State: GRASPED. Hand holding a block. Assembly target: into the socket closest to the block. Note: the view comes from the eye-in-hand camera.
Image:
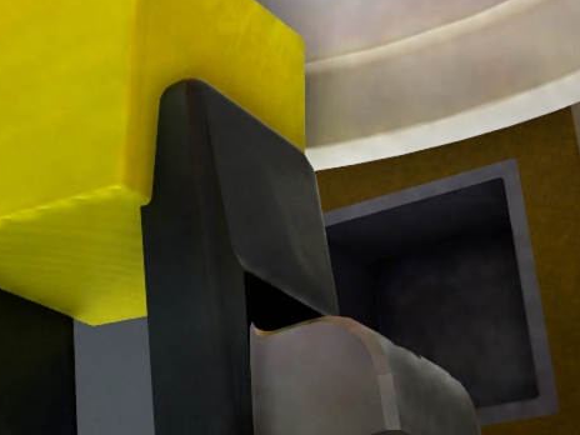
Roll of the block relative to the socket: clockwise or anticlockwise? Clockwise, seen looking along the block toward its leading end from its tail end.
Clockwise
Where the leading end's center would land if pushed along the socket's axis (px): (404, 297)
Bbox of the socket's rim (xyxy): [315, 176, 539, 433]
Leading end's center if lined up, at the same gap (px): (210, 192)
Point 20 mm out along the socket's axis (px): (345, 266)
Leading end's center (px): (198, 184)
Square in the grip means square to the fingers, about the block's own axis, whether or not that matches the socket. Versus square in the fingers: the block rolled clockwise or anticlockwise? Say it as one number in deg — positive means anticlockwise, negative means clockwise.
-11
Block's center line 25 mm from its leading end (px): (51, 100)
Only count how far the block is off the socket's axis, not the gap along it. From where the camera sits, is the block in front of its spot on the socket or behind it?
behind
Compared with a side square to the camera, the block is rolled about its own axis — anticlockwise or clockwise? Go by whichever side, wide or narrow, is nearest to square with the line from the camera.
Anticlockwise
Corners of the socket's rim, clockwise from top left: (315, 229), (503, 176), (539, 398), (329, 433)
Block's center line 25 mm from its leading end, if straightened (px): (51, 103)
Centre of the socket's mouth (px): (416, 305)
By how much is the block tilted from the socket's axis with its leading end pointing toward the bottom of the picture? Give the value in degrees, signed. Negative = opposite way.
1
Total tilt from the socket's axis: 1 degree
